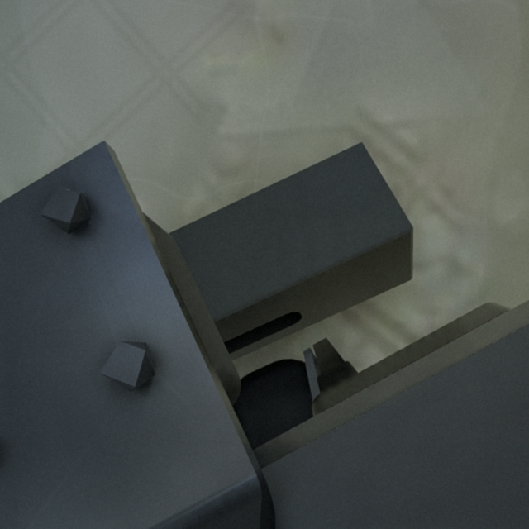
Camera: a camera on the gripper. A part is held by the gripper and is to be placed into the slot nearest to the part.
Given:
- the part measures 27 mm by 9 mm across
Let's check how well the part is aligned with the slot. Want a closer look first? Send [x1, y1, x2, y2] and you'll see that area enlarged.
[140, 270, 340, 470]
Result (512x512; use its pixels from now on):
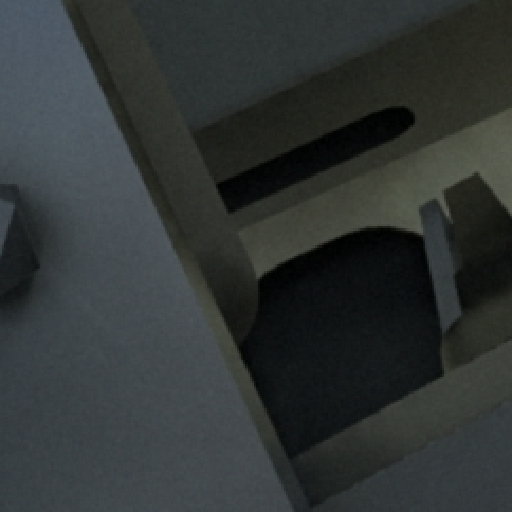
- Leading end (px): (318, 251)
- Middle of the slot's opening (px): (292, 167)
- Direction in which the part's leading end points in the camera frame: [-0.35, -0.78, 0.52]
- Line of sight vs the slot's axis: 69.7°
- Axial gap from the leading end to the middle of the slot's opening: 7.2 mm
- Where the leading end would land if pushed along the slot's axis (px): (295, 192)

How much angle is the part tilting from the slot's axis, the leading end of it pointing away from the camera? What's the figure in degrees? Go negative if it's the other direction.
+4.9

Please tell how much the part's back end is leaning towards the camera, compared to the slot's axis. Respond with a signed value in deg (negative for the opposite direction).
+4.9

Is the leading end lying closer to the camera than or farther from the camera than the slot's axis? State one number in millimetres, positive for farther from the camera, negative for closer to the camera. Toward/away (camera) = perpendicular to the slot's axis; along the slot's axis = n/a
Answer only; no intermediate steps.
+7.6

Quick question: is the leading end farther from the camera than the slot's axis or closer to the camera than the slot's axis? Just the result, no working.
Farther

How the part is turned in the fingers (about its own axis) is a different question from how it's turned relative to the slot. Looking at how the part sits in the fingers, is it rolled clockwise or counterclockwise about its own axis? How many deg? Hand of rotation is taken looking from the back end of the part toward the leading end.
Clockwise, 5.4°
